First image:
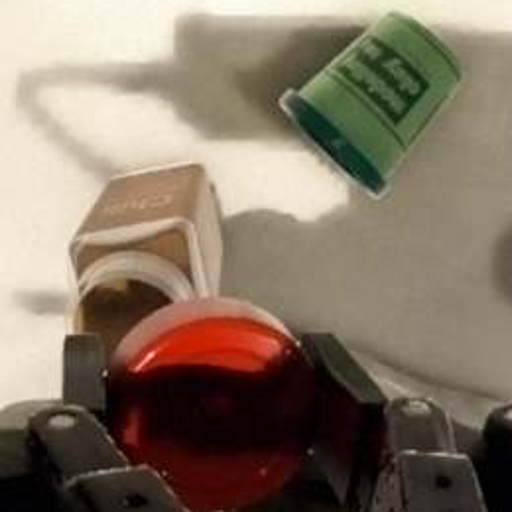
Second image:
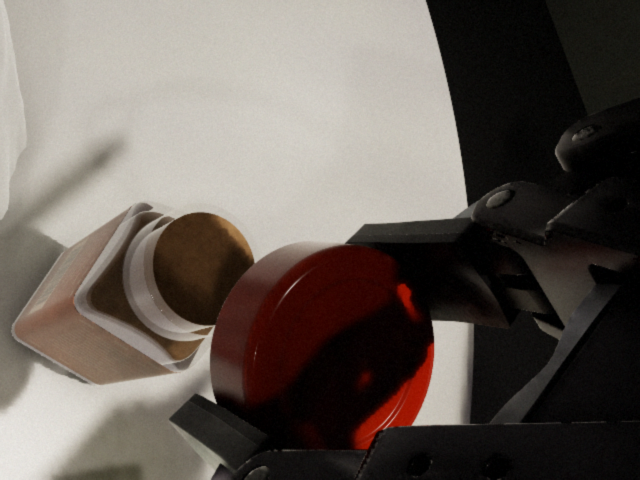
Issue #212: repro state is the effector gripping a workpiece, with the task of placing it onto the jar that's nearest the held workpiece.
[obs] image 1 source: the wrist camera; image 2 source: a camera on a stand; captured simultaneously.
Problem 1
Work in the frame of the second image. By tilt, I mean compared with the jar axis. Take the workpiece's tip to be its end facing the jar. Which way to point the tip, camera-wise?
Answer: Toward the camera.
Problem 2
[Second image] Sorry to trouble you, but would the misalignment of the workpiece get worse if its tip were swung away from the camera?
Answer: Yes
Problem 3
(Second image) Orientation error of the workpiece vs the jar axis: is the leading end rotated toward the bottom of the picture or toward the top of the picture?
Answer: up
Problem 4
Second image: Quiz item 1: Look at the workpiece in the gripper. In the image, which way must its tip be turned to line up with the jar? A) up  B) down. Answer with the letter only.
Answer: B
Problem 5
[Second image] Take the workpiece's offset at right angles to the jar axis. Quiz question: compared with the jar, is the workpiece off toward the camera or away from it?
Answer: Toward it
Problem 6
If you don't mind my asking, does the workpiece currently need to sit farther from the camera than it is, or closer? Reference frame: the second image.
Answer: farther
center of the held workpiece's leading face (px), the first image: (204, 393)
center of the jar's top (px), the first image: (127, 329)
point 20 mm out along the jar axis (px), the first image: (116, 362)
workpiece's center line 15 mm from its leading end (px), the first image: (217, 423)
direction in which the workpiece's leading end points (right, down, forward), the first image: [0.00, -0.21, 0.98]
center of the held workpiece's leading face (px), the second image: (307, 348)
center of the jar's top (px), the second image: (207, 267)
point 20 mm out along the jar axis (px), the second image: (244, 253)
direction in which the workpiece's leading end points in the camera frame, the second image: [-0.55, -0.04, 0.83]
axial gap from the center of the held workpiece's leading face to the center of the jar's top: 55.6 mm
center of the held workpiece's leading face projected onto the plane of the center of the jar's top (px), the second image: (184, 369)
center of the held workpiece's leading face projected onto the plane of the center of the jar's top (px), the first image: (217, 290)
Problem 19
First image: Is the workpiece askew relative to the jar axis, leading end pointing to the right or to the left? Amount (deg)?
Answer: left, 12°
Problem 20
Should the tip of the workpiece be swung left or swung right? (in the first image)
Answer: It should be swung right.
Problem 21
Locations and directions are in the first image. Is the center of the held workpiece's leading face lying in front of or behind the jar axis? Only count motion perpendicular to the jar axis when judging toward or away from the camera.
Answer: in front
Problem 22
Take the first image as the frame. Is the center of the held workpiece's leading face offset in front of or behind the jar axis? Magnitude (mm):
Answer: in front, 18.7 mm
